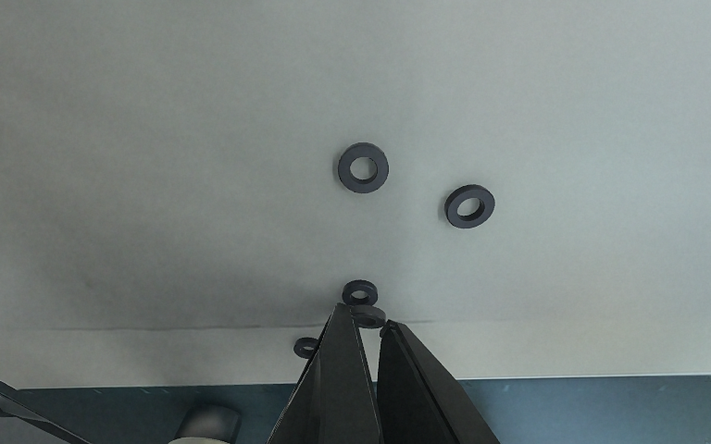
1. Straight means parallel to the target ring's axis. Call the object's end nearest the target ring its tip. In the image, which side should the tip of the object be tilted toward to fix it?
Left

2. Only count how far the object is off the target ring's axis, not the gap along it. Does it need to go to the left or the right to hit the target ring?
left

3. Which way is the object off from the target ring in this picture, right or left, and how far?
Right, 1.7 mm

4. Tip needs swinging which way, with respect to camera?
Away from the camera.

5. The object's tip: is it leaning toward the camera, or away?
toward
